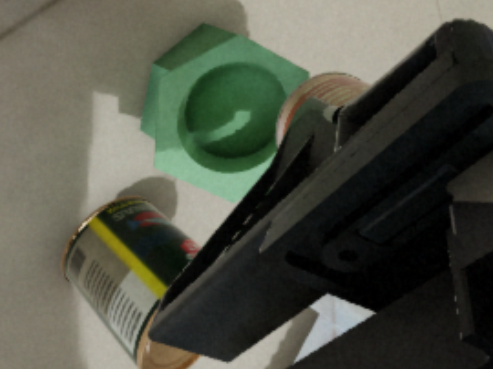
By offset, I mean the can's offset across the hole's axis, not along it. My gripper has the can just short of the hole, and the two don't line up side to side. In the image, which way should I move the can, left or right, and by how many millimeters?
Left, 44.0 mm

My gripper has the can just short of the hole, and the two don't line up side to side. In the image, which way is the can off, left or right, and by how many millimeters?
Right, 44.0 mm
